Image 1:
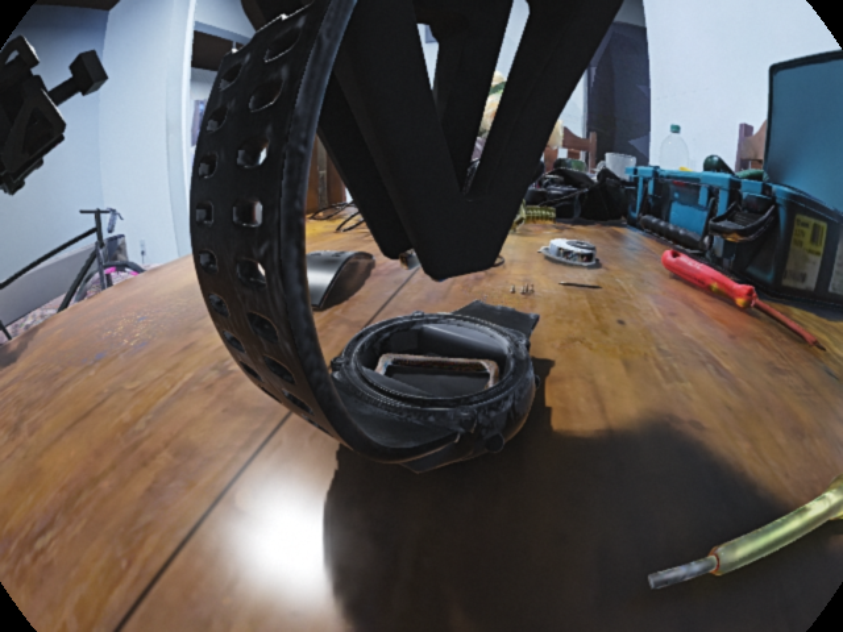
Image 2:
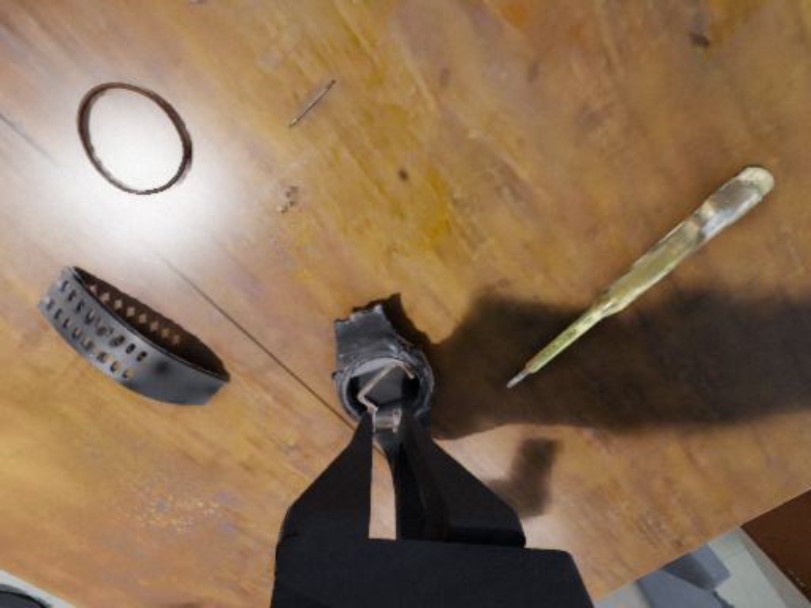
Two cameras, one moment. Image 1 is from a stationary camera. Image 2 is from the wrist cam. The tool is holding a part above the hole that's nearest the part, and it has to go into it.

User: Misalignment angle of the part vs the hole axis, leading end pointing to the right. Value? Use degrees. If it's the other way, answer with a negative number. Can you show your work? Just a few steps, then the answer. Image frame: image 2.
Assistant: Leading end at [384, 416]
10 mm back along its center line: [384, 436]
If it were straight, that would be at [384, 432]
The difference has a component of 0.5 px to the left
At about 2.45 px/mm, that's 0.5 / 2.45 = 0.2 mm
Its tail end leans asin(0.2 / 10) = 1° that way, so its leading end points to the right
So: 1
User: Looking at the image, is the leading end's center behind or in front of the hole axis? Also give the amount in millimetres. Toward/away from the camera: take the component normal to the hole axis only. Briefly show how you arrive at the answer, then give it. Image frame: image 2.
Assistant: Image 2: leading end at [384, 416], hole at [384, 392]
Image 1: leading end at [444, 263], hole at [436, 351]
Let g be the gap along the axis, d the offset away from image 2's camera, and s the offset to the right in image 2
s ≈ -0.2 mm
In image 2 it looks 10.3 mm out along the axis: 0.57 g + 0.82 d = 10.3
In image 1 it looks 18.7 mm out along the axis: 0.87 g - 0.32 d - 0.39 s = 18.7
Solving: g = 20.7 mm, d = -1.8 mm
So: 1.8 mm in front
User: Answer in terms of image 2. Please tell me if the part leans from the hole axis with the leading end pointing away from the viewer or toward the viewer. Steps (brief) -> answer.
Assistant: If it were straight, the part would be seen about 38° from end-on
It's seen about 52° from end-on
Its tail end leans 52 - 38 = 14° away from the viewer, so its leading end points toward the viewer
So: toward
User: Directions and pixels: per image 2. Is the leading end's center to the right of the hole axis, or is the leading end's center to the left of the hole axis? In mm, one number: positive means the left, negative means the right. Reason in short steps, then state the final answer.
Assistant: Leading end at [384, 416], hole at [384, 392]
Gap along the axis ≈ 20.9 mm
Pushed straight in, it lands at [384, 388]
Its miss has a component of 0.4 px to the left
Scale that way ≈ 2.08 px/mm
Offset = 0.4 / 2.08 = 0.2 mm
So: 0.2
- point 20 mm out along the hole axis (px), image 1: [437, 269]
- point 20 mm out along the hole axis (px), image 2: [384, 419]
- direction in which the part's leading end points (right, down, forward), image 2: [-0.03, -0.58, 0.81]
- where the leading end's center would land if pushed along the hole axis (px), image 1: [441, 348]
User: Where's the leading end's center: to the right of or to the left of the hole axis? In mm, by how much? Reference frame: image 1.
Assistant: 1.3 mm right
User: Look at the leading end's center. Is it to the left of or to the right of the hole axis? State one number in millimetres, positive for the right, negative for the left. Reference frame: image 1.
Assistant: 1.3
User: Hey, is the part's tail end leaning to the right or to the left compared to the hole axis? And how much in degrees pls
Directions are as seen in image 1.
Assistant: 11° left
